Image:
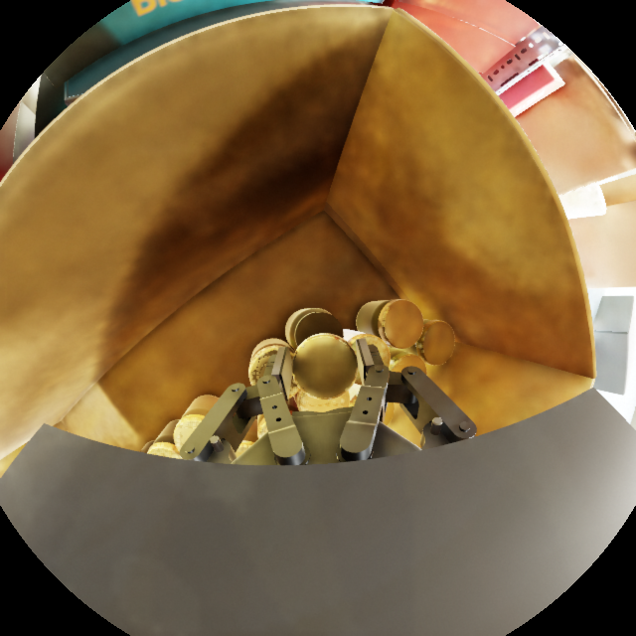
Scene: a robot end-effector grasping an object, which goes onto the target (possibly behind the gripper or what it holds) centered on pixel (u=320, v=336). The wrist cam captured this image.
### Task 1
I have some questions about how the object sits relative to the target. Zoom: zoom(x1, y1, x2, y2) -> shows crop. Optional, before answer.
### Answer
zoom(220, 260, 400, 440)
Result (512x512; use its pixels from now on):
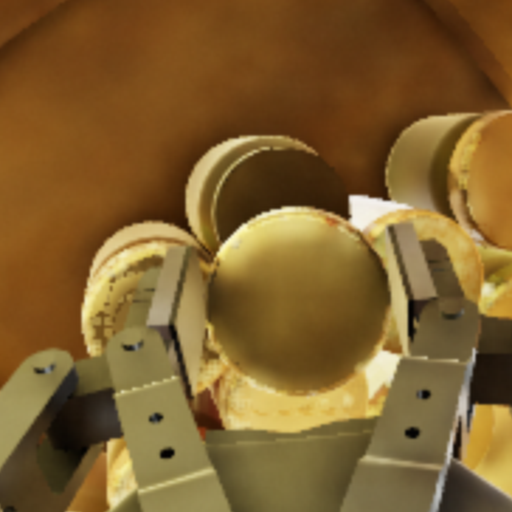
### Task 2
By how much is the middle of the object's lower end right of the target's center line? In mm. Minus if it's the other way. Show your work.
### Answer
Leading end at x=298, y=300, target at x=286, y=216
Gap along the axis ≈ 32.3 mm
Pushed straight on, it lands at x=273, y=279
Its miss has a component of 13.0 px left
Scale that way ≈ 3.09 px/mm
Offset = 13.0 / 3.09 = 4.2 mm
Answer: -4.2
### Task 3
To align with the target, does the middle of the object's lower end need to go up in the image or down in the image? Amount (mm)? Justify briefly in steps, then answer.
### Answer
Leading end at x=298, y=300, target at x=286, y=216
Gap along the axis ≈ 32.3 mm
Pushed straight on, it lands at x=273, y=279
Its miss has a component of 62.8 px down in the image
Scale that way ≈ 3.14 px/mm
Offset = 62.8 / 3.14 = 20.0 mm
Answer: Up, 20.0 mm
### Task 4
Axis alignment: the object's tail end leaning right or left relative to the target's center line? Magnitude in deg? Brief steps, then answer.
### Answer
Leading end at x=298, y=300
10 mm back along its center line: x=297, y=306
If it were straight, that would be at x=307, y=308
The difference has a component of 10.2 px left
At about 3.72 px/mm, that's 10.2 / 3.72 = 2.7 mm
Its tail end leans asin(2.7 / 10) = 16° that way, so its leading end points right
Answer: Left, 16 degrees
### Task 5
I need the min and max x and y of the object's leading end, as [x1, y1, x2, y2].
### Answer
[206, 208, 390, 390]
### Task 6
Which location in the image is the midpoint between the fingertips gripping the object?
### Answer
x=294, y=274
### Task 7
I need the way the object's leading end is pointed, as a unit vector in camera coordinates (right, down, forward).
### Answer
[0.06, 0.05, 1.00]
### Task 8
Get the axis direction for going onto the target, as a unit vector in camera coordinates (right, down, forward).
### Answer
[-0.22, -0.03, 0.98]
